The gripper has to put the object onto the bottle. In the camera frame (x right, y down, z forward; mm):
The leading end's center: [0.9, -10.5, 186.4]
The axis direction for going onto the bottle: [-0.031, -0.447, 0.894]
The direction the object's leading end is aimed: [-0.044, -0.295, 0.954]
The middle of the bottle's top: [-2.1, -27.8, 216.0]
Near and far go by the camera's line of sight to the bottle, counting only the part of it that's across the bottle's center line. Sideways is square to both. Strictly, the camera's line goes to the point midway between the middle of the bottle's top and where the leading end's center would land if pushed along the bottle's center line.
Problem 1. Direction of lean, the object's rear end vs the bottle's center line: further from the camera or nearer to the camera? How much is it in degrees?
9 degrees nearer

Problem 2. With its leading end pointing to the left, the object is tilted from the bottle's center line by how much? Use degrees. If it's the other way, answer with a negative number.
1

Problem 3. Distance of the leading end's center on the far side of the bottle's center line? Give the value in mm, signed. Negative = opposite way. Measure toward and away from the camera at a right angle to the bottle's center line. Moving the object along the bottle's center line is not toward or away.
2

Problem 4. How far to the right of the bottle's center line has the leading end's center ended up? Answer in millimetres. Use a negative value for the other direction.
2
